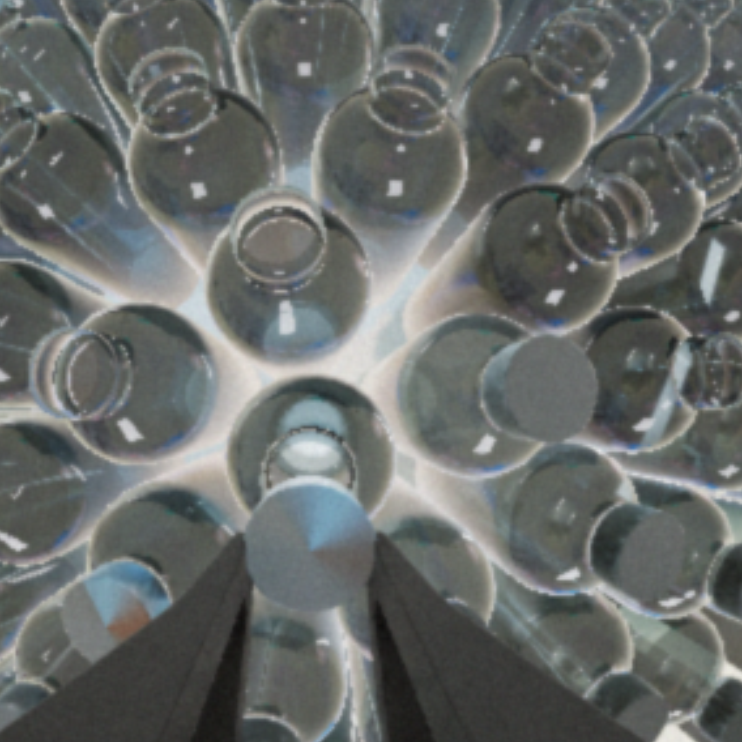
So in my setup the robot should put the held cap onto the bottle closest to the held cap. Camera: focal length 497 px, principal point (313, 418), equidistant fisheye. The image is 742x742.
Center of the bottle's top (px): (309, 482)
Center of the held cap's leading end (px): (309, 533)
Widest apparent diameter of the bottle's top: 100 px
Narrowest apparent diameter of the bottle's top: 97 px
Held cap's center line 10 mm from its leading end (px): (309, 543)
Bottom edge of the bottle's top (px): (309, 531)
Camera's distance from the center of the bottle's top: 12.2 cm
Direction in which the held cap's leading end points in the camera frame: [-0.01, 0.01, 1.00]
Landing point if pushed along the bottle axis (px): (309, 528)

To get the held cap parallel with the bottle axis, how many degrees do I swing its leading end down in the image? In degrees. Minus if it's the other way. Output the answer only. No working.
-2

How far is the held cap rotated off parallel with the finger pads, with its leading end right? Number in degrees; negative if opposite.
0

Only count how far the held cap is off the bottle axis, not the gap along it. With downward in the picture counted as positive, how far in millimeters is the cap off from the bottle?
+11.7 mm

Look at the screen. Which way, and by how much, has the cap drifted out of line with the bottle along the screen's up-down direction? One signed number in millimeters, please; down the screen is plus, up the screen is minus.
+11.7 mm

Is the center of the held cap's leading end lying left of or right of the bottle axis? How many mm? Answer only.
Right, 0.2 mm
